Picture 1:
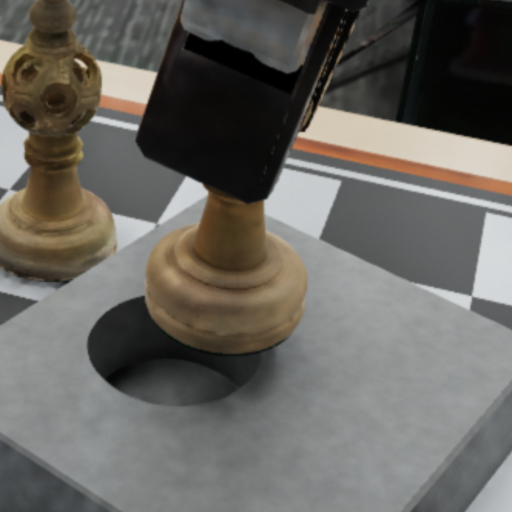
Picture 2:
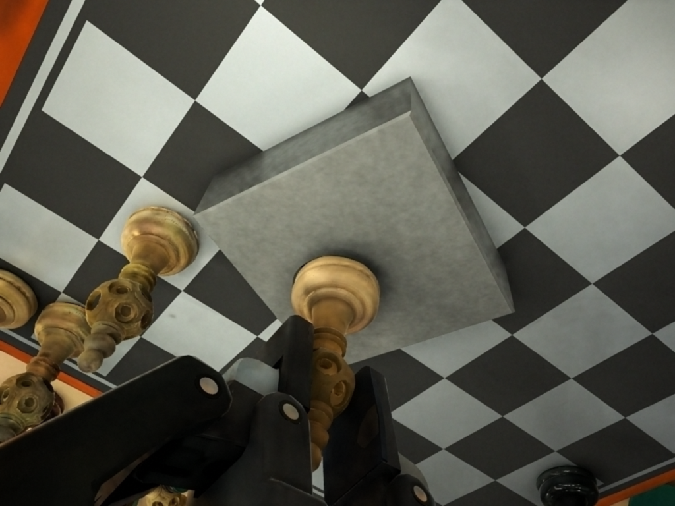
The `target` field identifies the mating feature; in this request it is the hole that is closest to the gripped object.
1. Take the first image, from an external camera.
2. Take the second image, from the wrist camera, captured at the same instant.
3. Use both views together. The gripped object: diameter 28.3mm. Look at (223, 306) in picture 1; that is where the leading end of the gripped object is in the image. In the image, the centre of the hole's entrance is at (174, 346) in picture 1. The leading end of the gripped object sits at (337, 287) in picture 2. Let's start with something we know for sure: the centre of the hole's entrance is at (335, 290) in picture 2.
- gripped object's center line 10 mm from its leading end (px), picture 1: (229, 260)
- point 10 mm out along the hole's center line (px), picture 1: (177, 302)
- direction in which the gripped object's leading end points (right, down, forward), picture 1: [-0.11, 0.82, 0.56]
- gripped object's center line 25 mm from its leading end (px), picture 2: (328, 341)
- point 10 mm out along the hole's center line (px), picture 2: (333, 309)
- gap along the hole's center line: 0.81 cm
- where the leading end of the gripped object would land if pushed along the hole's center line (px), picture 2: (339, 272)
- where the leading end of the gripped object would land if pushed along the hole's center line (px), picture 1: (219, 341)
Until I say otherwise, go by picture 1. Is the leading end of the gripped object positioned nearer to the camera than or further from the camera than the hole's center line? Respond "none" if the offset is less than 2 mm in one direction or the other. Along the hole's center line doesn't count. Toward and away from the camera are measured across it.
further
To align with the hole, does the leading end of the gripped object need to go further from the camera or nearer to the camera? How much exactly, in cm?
0.24 cm nearer
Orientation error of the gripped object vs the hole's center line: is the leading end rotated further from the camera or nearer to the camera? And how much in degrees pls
1° nearer
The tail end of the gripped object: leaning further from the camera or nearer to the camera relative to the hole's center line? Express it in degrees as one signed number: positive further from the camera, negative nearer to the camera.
1
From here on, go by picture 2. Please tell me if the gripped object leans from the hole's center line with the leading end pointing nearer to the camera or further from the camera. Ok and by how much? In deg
1° further
